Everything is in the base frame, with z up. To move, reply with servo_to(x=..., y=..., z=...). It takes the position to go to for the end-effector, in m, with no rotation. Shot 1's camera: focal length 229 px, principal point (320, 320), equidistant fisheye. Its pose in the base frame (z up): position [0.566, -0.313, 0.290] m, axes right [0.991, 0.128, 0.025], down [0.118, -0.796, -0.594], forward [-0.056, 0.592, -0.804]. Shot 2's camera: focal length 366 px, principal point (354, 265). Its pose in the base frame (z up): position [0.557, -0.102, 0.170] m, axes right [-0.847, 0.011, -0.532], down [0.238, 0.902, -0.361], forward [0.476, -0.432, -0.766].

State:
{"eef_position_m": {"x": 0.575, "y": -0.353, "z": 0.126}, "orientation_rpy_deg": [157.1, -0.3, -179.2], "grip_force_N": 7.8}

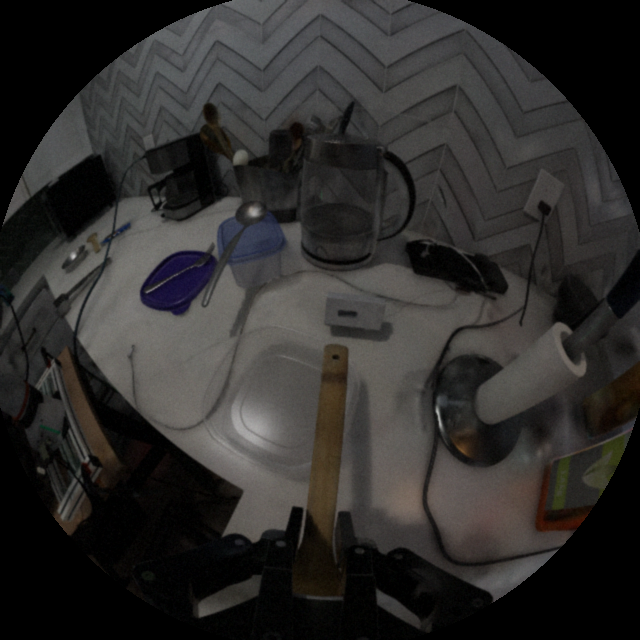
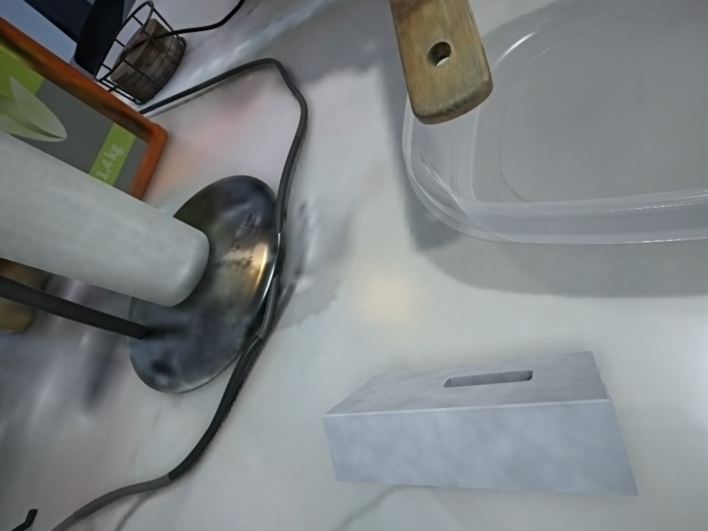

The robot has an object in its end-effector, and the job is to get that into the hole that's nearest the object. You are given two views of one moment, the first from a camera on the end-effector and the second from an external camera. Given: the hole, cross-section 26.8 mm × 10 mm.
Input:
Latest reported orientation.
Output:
[157.1, -0.3, -179.2]
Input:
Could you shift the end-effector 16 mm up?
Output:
servo_to(x=0.575, y=-0.353, z=0.142)
